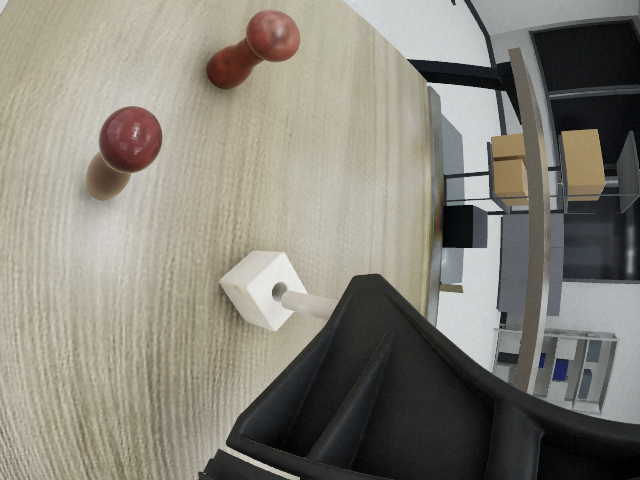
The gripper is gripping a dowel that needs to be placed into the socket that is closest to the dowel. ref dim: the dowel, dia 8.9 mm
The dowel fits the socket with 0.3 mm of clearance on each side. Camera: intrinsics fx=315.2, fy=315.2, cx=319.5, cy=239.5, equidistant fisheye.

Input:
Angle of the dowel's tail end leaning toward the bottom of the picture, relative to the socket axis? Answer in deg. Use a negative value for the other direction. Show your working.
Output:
Leading end at [287, 299]
20 mm back along its center line: [318, 307]
If it were straight, that would be at [318, 306]
The difference has a component of 0.8 px toward the bottom of the picture
At about 2.36 px/mm, that's 0.8 / 2.36 = 0.3 mm
Its tail end leans asin(0.3 / 20) = 1° that way, so its leading end points toward the top of the picture
So: 1

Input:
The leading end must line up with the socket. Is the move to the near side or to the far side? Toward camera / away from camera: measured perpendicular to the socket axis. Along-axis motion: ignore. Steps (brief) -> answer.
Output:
Leading end at [287, 299], socket at [280, 292]
Gap along the axis ≈ 10.6 mm
Pushed straight in, it lands at [274, 296]
Its miss has a component of 5.6 px to the near side
Scale that way ≈ 1.56 px/mm
Offset = 5.6 / 1.56 = 3.6 mm
So: far side
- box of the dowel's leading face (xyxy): [280, 290, 295, 309]
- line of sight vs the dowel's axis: 41°
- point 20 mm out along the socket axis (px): [308, 297]
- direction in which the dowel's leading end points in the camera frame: [-0.71, -0.02, 0.70]
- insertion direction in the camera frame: [-0.72, -0.01, 0.69]
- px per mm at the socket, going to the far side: 1.5
